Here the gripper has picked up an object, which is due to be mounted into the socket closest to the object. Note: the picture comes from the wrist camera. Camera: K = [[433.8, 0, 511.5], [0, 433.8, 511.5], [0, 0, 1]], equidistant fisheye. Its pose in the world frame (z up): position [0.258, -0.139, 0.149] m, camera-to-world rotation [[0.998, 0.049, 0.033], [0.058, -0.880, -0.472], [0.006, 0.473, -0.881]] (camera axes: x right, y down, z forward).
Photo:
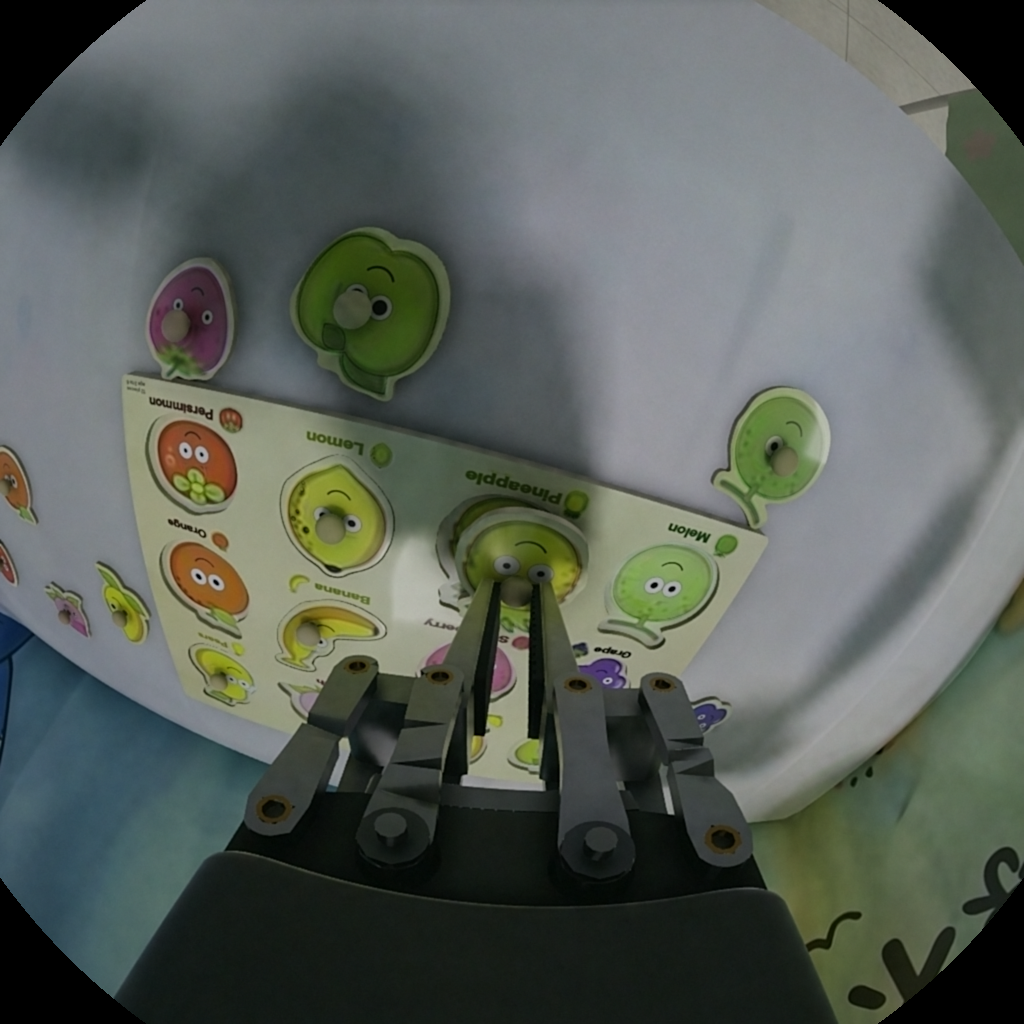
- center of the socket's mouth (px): (495, 566)
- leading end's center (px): (518, 576)
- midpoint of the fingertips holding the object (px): (515, 609)
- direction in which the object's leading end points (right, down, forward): [0.06, -0.55, 0.83]
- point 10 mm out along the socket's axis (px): (494, 581)
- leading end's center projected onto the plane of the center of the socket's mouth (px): (518, 562)
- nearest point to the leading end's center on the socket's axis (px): (494, 580)
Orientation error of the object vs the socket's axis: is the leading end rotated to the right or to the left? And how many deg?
4° right
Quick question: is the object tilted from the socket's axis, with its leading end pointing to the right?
yes
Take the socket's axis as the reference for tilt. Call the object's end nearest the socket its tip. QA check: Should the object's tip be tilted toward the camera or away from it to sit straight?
The tip should be tilted 6° away from the camera.
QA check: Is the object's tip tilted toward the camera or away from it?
The tip is tilted 6° toward the camera.
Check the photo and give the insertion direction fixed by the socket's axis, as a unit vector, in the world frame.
[0.00, 0.00, -1.00]
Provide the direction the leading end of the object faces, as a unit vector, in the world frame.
[0.06, 0.10, -0.99]
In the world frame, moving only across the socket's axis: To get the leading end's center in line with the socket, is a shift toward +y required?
no
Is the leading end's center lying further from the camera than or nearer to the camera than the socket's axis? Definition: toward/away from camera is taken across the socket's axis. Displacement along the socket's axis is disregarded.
nearer
